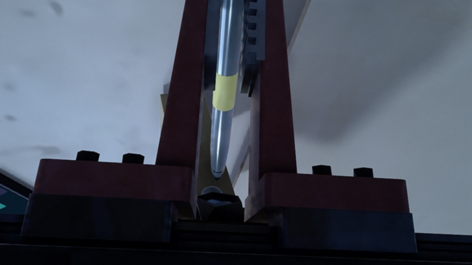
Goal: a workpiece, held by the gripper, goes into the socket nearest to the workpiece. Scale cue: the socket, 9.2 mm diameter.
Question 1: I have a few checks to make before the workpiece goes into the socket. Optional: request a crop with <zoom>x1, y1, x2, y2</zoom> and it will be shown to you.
<zoom>170, 140, 270, 240</zoom>
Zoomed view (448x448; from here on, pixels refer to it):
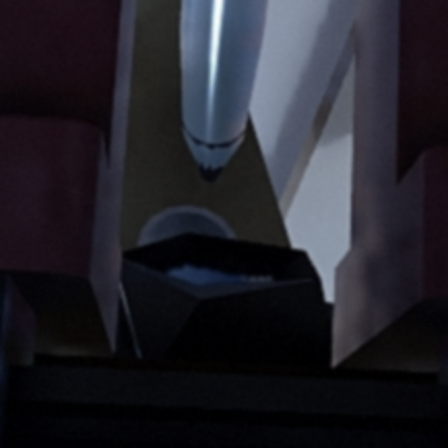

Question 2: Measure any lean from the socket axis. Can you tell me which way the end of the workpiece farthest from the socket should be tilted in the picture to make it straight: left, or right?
Right

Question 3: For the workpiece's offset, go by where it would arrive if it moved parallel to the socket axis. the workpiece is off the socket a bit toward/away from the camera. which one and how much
away, 8.2 mm

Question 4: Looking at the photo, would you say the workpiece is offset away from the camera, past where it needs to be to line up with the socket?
Yes

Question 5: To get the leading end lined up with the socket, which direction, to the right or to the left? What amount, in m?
Left, 0.0010 m

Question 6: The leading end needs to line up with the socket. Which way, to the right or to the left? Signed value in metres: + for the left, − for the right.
0.0010

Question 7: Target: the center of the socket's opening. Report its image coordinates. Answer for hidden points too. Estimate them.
[188, 247]

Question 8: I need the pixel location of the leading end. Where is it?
[210, 174]

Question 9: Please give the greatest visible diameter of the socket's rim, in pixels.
85 px

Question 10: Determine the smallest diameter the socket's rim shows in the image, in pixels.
70 px

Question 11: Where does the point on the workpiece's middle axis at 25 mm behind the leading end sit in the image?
[222, 30]

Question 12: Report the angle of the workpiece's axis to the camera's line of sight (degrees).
36°

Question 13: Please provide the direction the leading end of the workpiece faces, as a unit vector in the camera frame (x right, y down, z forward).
[-0.09, 0.68, 0.72]

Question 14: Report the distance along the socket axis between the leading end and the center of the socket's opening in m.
0.0030 m

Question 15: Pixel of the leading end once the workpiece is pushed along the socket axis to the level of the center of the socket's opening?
[207, 189]

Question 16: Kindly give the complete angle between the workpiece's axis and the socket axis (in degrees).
3°
